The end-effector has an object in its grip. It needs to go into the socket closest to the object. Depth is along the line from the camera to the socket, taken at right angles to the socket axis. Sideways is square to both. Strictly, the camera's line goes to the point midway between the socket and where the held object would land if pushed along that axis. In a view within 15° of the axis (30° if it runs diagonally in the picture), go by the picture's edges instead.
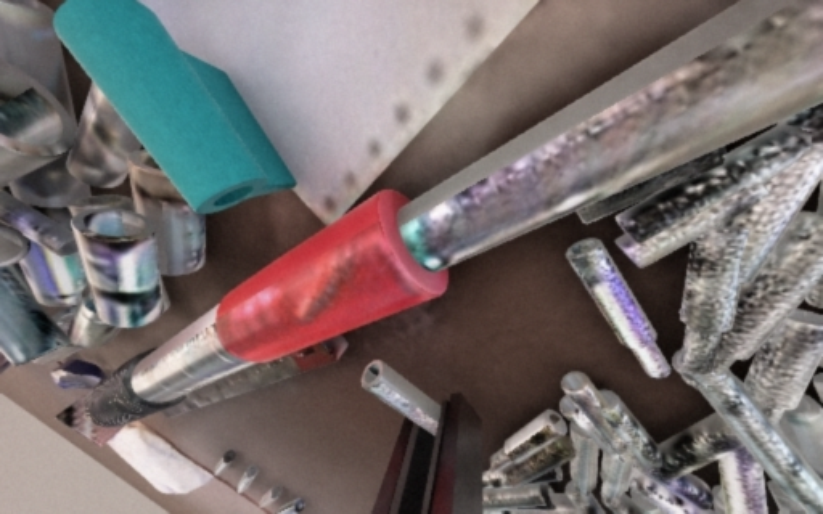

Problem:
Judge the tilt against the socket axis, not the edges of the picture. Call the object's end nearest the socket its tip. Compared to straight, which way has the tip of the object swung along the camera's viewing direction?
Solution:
Toward the camera

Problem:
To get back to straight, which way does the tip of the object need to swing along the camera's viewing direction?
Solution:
Away from the camera

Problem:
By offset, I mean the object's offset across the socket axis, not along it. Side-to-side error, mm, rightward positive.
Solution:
1.9 mm

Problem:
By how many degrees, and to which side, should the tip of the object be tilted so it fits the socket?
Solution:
14° to the right

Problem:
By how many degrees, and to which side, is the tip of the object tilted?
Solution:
14° to the left
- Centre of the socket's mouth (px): [234, 196]
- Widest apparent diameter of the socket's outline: 44 px
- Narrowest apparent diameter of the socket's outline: 10 px
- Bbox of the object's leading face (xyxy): [360, 359, 383, 388]
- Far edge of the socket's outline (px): [237, 200]
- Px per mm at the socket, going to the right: 4.4
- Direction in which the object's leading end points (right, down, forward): [-0.59, -0.67, -0.46]
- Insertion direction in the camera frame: [-0.49, -0.84, -0.23]
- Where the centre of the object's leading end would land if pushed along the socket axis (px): [240, 190]
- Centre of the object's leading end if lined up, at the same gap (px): [364, 374]
